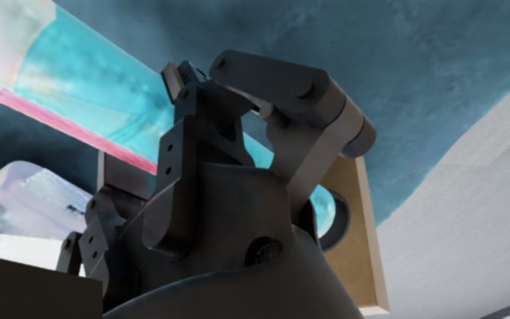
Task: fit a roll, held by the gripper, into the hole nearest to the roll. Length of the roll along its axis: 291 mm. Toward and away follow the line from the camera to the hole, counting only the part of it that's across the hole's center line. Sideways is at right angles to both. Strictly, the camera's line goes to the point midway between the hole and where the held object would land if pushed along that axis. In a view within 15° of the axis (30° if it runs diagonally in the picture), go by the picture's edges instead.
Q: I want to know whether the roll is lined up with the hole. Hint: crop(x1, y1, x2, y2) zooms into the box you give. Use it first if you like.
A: crop(150, 30, 410, 290)
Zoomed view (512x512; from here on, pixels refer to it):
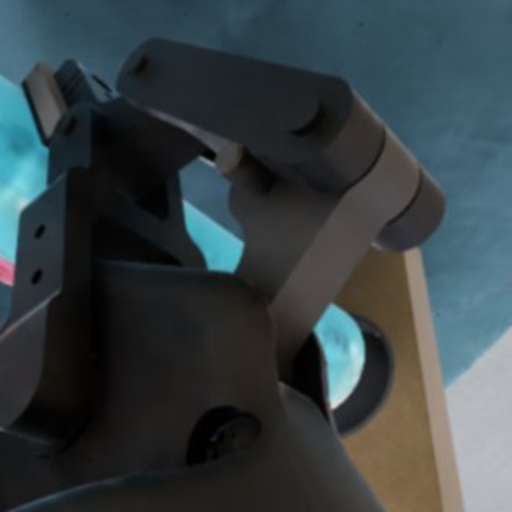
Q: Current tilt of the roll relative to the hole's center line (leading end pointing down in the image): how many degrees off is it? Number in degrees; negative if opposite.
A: -5
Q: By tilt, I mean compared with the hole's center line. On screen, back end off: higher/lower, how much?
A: Lower, 5°
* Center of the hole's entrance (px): (327, 374)
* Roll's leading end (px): (313, 362)
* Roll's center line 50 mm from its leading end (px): (232, 316)
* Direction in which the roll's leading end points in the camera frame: [0.65, 0.42, 0.63]
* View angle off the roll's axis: 38°
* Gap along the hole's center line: 11.9 mm
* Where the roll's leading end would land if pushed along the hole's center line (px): (328, 374)
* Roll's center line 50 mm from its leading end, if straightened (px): (239, 306)
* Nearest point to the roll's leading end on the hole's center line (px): (312, 363)
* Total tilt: 5°
